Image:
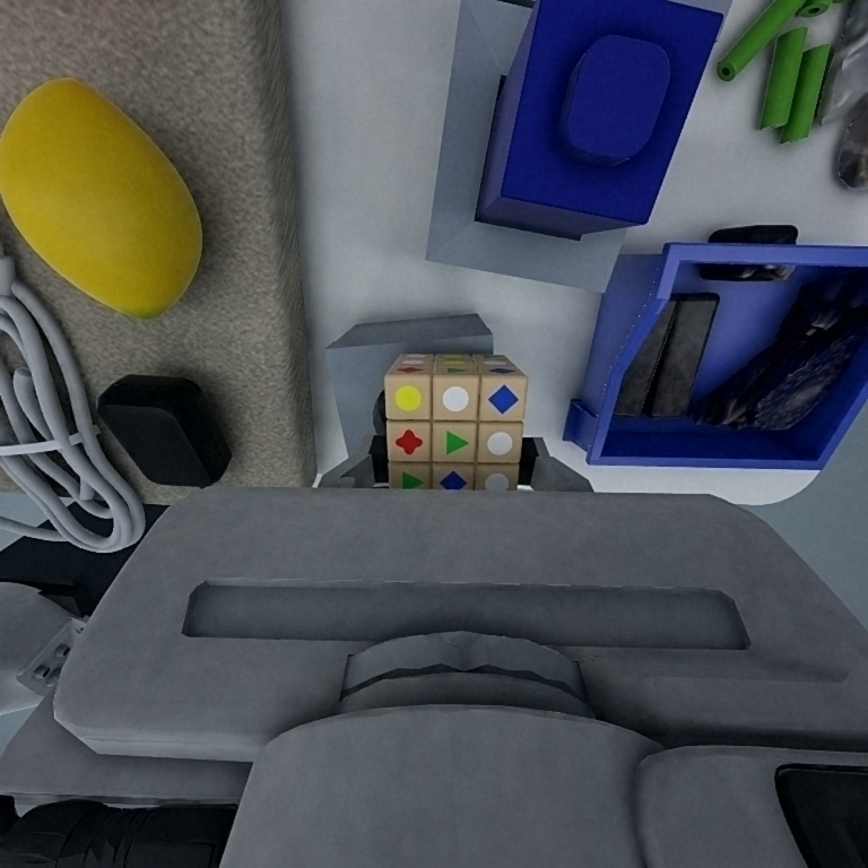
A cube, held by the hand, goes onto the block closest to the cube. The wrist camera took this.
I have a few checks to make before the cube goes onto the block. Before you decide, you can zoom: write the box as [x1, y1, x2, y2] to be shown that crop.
[220, 110, 720, 610]
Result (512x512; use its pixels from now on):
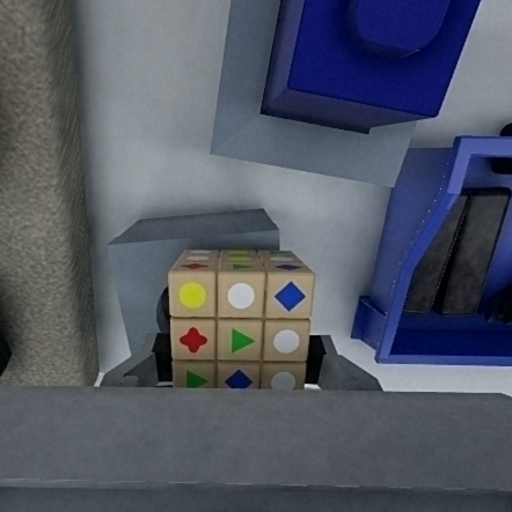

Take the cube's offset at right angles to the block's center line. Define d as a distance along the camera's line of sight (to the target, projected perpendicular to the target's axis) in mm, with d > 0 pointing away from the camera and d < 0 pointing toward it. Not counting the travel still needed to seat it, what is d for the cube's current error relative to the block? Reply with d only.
-11.9

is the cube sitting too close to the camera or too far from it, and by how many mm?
too close to the camera, 11.9 mm

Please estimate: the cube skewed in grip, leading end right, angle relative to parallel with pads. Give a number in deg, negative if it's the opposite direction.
0

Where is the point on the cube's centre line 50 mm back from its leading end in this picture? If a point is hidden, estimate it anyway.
(239, 334)

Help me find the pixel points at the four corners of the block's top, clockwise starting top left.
(105, 244), (280, 229), (281, 378), (137, 387)

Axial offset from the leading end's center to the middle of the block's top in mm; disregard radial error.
4.2 mm

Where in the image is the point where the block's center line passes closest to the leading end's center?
(201, 319)

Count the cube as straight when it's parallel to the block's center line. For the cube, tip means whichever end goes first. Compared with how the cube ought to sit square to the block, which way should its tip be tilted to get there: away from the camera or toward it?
Toward it

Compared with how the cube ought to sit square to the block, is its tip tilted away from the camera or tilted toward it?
Away from the camera

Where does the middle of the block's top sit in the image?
(201, 316)

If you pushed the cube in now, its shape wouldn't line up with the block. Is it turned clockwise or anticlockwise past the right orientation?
It's turned clockwise past it.

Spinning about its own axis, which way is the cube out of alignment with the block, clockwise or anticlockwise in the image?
It's out clockwise.

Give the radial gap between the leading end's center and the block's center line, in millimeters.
23.0 mm
